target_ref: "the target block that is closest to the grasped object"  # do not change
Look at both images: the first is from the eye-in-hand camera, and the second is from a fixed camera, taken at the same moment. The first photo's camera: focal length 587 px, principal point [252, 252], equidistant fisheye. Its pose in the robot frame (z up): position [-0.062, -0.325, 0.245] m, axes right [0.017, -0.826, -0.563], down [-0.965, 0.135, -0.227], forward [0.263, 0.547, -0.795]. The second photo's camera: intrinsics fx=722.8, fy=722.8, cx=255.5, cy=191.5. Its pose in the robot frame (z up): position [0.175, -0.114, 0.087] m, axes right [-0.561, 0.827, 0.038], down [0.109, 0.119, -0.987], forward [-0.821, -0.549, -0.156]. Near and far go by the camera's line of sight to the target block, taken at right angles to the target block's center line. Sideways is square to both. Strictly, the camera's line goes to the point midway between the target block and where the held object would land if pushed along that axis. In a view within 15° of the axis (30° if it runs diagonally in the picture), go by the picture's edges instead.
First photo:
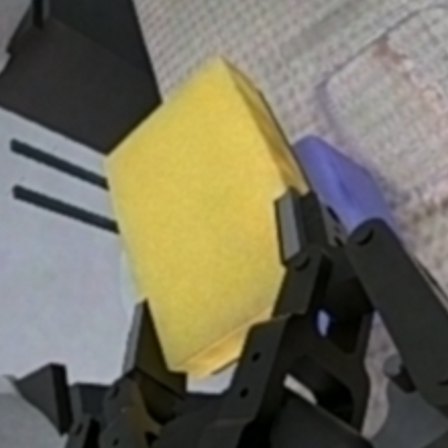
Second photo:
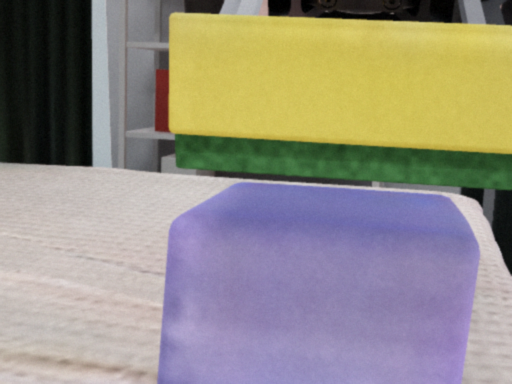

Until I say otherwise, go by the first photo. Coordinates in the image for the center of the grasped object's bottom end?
[238, 225]
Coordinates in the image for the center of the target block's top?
[270, 240]
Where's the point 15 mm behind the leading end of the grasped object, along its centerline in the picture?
[214, 214]
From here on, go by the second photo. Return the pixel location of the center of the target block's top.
[333, 203]
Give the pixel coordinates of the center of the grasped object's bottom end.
[348, 150]
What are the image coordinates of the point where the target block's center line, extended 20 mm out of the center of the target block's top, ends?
[337, 128]
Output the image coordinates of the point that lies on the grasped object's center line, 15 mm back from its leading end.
[352, 91]
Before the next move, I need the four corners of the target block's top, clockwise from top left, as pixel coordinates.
[170, 216], [236, 178], [456, 193], [478, 240]
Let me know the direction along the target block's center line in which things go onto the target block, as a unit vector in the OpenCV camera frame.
[-0.04, 0.99, 0.16]
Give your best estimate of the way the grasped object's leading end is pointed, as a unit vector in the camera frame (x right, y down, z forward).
[-0.05, 0.98, 0.18]
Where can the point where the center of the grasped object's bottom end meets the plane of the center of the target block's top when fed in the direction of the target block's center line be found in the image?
[345, 207]
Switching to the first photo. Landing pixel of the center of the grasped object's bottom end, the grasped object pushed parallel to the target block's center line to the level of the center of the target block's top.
[259, 234]
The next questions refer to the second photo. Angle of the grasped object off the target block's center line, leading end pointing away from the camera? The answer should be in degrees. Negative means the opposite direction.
1
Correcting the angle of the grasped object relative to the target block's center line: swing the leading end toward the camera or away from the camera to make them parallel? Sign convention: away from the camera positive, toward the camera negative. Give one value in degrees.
-1
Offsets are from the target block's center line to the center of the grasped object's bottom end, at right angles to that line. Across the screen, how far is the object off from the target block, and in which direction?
3.2 mm to the right
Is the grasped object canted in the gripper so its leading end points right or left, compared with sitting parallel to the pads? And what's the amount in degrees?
0 degrees
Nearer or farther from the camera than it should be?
nearer
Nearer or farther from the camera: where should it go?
farther
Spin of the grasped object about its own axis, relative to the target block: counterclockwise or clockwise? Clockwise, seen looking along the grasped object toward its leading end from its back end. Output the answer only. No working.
counterclockwise
